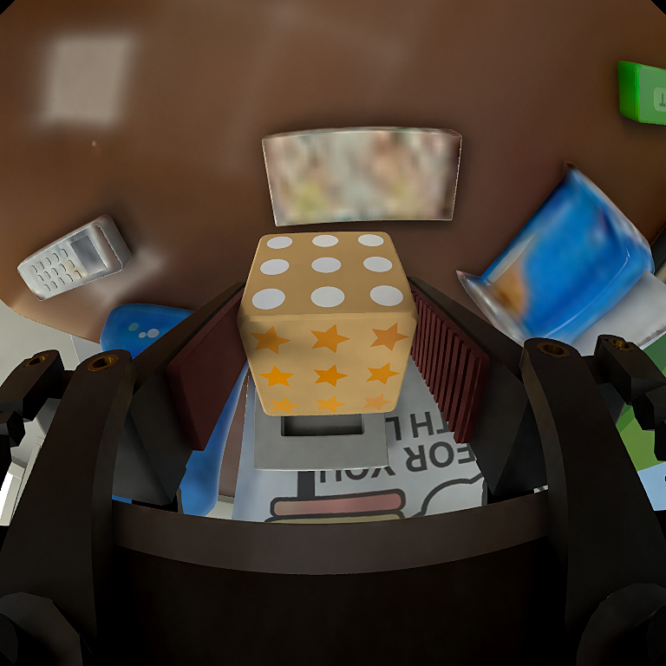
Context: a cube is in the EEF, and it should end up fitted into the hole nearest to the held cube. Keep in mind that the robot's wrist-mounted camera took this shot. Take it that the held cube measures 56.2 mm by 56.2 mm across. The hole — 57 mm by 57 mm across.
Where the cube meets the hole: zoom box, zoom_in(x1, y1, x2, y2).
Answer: zoom_in(210, 220, 480, 490)
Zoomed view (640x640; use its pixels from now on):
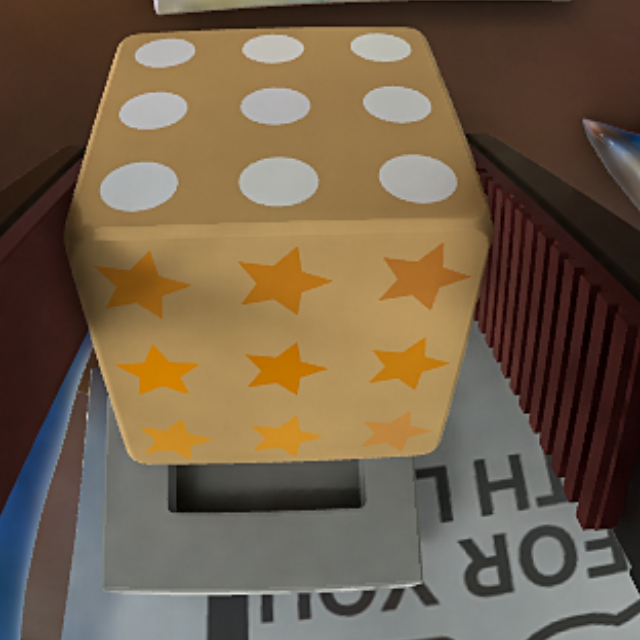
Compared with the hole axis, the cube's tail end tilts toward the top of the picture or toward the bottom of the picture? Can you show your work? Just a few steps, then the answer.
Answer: Leading end at (280, 345)
50 mm back along its center line: (276, 139)
If it were straight, that would be at (274, 220)
The difference has a component of 91.6 px toward the top of the picture
At about 5.61 px/mm, that's 91.6 / 5.61 = 16.3 mm
Its tail end leans asin(16.3 / 50) = 19° that way, so its leading end points toward the bottom of the picture
=> Up
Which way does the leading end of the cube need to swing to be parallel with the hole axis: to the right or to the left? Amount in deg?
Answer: 0°
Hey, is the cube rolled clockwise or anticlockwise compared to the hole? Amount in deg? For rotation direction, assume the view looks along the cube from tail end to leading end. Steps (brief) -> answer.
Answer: Across its leading end, its midline runs from (142, 348) to (416, 340)
Matched to the hole, that would run from (142, 348) to (416, 340)
So it's rolled about 0°
=> 0°
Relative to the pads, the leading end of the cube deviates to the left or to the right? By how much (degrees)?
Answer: 1° left
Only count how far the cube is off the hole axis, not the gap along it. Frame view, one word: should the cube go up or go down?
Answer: up
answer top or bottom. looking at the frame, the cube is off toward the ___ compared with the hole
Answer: bottom
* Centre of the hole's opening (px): (264, 415)
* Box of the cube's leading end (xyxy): [130, 247, 438, 467]
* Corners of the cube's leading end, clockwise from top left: (154, 254), (398, 247), (438, 457), (130, 467)
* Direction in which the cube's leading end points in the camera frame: [0.00, 0.71, 0.70]
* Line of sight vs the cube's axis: 40°
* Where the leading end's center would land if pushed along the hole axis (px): (283, 432)
